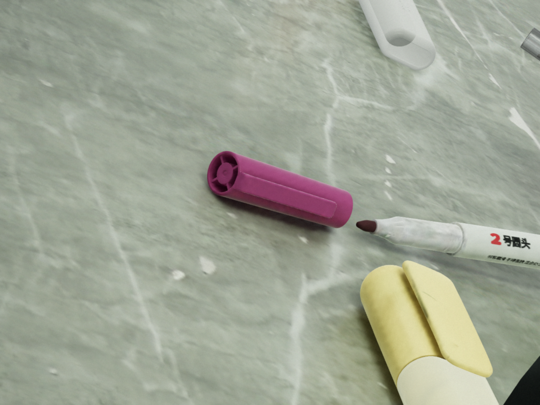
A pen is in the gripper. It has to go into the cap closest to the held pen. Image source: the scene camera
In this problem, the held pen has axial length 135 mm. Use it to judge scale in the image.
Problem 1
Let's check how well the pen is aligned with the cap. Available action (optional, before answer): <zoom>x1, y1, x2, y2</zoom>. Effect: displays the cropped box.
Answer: <zoom>310, 160, 440, 290</zoom>
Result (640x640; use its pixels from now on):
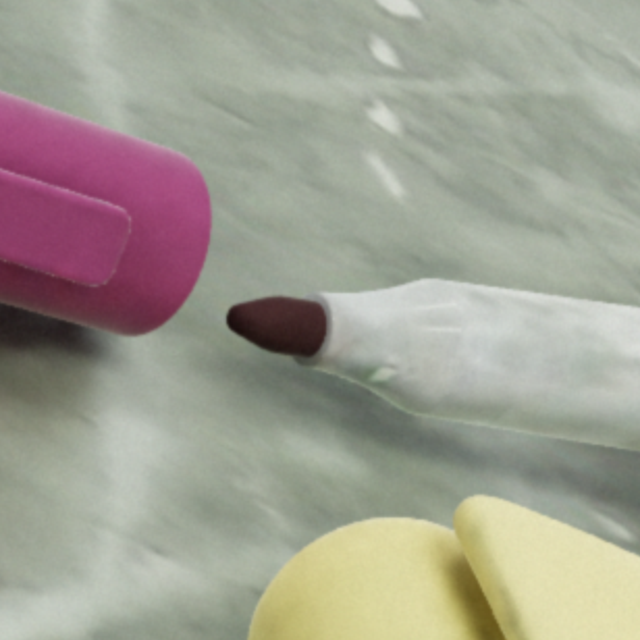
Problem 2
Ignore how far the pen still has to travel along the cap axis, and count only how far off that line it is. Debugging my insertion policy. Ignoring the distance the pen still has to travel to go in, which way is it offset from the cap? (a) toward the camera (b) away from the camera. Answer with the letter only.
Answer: a
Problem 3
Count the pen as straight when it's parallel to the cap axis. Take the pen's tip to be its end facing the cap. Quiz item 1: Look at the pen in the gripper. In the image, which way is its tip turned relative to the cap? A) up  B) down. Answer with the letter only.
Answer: B
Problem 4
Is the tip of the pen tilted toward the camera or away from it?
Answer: away
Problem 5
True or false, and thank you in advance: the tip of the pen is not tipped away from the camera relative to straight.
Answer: False
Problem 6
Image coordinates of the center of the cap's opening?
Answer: (148, 243)
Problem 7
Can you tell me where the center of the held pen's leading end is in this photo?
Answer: (230, 317)
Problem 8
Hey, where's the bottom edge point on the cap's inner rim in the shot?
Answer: (124, 324)
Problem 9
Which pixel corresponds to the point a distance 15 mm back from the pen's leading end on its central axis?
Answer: (437, 348)
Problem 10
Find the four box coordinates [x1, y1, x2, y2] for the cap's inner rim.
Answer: [94, 163, 204, 324]
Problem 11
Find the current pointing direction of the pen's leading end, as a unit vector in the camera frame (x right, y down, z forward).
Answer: [-0.83, -0.13, -0.55]
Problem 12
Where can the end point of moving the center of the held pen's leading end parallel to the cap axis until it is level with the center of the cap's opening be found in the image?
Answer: (145, 291)
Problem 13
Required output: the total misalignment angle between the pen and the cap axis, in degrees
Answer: 7°
